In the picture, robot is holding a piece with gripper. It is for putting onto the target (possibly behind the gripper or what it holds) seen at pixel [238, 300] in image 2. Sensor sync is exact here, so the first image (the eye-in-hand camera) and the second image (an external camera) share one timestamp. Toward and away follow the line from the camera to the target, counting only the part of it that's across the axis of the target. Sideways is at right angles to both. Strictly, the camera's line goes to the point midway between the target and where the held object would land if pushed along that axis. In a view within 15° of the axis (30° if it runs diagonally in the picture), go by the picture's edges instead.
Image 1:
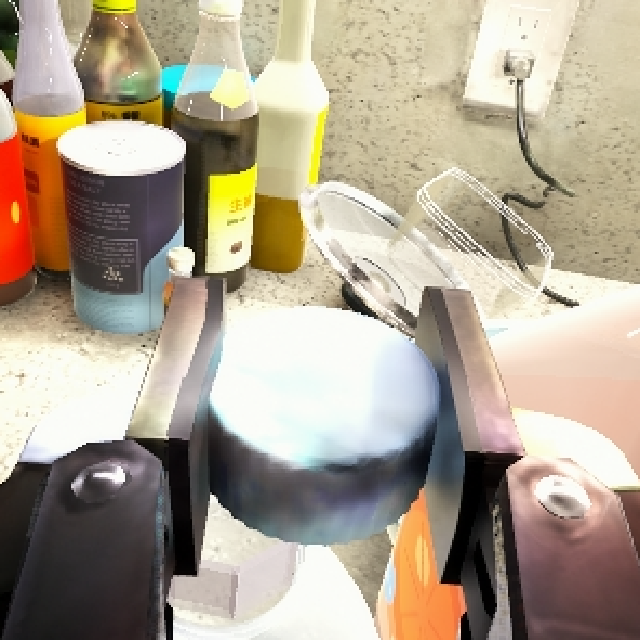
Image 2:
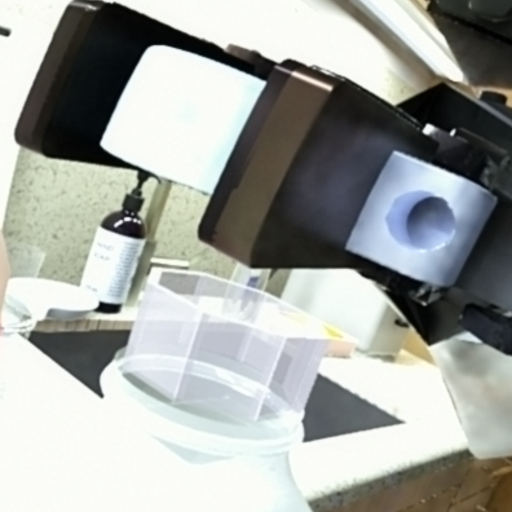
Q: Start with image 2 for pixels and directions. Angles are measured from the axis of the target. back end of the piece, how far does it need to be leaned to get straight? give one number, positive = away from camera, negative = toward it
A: +1.8°

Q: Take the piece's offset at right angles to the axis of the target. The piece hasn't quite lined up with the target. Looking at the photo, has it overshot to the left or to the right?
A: It has overshot to the left.

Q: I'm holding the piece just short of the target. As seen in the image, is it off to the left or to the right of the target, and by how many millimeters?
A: To the left, 9.9 mm

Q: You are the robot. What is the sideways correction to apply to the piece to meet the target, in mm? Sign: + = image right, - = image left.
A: +9.9 mm

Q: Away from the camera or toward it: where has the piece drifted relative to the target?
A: Away from it

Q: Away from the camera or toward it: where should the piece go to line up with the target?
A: Toward it

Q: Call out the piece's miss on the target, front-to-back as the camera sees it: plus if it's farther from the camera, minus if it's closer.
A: +7.3 mm

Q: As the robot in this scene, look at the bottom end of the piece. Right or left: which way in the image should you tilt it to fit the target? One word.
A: right

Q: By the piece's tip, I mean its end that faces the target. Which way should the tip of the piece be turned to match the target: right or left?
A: Right

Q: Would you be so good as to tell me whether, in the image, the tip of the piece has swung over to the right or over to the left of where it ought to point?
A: It has swung 2.6° over to the left.
